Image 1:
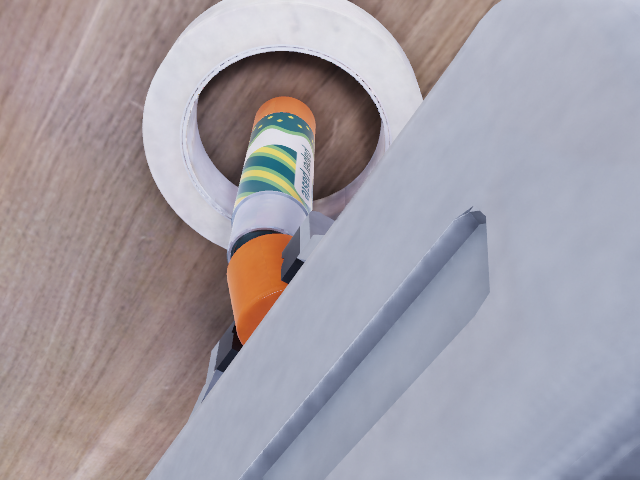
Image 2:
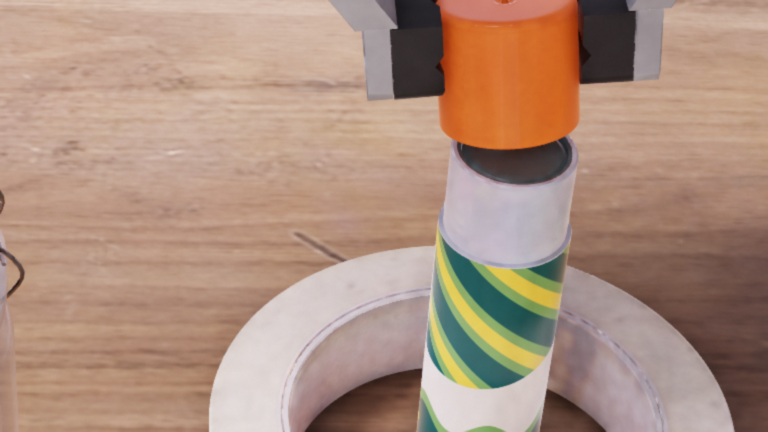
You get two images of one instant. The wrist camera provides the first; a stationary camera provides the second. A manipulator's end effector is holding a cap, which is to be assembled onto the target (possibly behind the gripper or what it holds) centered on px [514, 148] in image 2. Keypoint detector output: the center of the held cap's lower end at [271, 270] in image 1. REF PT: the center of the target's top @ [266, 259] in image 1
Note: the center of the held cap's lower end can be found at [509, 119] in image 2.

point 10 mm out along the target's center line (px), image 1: [263, 280]
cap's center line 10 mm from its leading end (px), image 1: [277, 291]
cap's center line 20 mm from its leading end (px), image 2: [505, 20]
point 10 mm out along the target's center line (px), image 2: [520, 105]
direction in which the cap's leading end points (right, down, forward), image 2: [0.07, 0.89, 0.46]
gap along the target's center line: 5.8 mm
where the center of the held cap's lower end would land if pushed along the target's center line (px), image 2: [506, 143]
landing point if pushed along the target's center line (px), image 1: [273, 258]
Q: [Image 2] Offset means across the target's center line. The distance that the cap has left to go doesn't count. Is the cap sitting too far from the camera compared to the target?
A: Yes
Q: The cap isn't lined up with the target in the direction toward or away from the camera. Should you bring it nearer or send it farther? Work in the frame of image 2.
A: Nearer
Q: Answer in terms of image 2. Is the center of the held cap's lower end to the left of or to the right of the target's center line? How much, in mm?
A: left, 1.7 mm
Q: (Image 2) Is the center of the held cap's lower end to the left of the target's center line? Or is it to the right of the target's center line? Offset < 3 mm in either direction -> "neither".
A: neither
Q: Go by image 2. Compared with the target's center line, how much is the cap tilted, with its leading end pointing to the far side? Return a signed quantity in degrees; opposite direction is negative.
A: -11
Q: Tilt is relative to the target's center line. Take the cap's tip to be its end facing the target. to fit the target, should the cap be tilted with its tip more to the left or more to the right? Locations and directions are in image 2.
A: left
